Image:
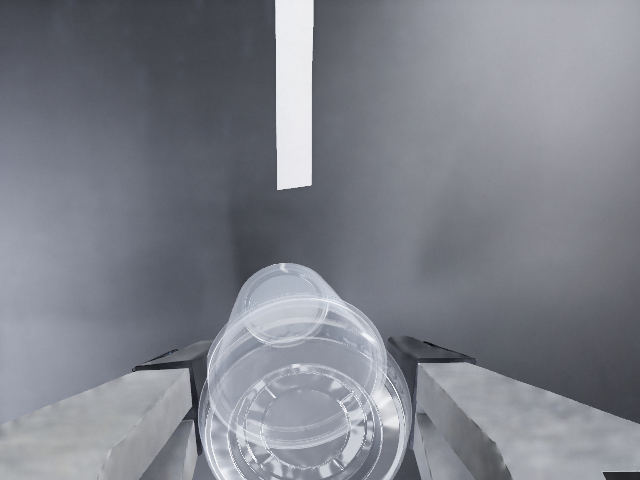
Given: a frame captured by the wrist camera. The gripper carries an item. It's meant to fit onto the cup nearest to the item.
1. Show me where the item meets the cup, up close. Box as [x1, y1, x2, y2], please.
[130, 170, 440, 480]
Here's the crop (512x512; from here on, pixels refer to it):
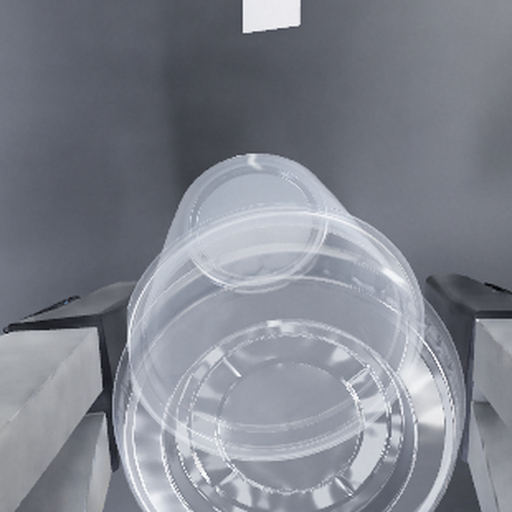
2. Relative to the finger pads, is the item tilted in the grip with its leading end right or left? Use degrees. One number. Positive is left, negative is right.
0
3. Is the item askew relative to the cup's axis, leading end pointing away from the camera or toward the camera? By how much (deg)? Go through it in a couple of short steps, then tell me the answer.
If it were straight, the item would be seen about 39° from end-on
It's seen about 28° from end-on
Its tail end leans 39 - 28 = 11° toward the camera, so its leading end points away from the camera
Final answer: away, 11 degrees
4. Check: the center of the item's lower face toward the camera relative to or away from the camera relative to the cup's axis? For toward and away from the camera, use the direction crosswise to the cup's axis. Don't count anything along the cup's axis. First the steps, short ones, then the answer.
Leading end at [289, 409], cup at [277, 342]
Gap along the axis ≈ 11.8 mm
Pushed straight on, it lands at [279, 357]
Its miss has a component of 14.6 px away from the camera
Scale that way ≈ 5.78 px/mm
Offset = 14.6 / 5.78 = 2.5 mm
Final answer: away
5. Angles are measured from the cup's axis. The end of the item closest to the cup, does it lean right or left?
It leans right.
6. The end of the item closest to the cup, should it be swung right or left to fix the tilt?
It should be swung left.
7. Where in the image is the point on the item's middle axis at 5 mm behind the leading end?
[290, 428]
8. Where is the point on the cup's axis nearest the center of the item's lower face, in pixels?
[287, 394]
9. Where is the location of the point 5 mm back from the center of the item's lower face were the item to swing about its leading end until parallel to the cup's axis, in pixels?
[294, 434]
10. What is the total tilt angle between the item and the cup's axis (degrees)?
13 degrees
